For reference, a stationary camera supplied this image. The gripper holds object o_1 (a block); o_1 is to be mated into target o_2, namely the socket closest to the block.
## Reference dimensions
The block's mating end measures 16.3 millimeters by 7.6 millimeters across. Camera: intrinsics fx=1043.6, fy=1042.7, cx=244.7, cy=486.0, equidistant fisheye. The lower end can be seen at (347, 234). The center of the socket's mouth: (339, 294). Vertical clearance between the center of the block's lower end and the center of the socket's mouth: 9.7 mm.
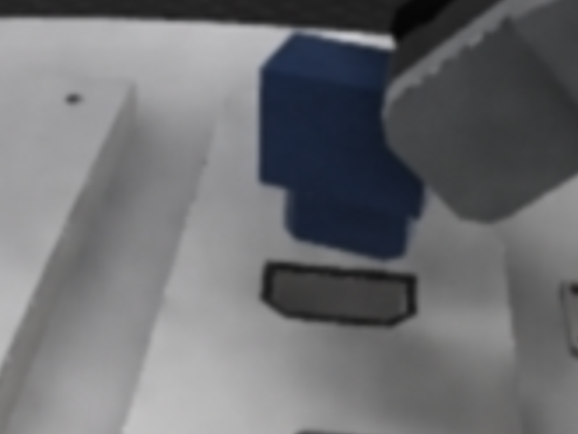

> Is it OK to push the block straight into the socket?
Not yet. Turn the block 15° counterclockwise, as seen from its back end. Then slide it straight in.
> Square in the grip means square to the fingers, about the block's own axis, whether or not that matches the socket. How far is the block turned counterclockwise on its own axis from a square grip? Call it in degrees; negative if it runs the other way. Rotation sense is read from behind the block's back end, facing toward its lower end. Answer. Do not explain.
-14
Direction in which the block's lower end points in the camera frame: [0.00, 0.66, 0.75]
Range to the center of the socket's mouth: 14.3 cm
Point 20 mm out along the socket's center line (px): (351, 167)
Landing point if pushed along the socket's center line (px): (342, 293)
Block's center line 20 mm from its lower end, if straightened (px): (360, 98)
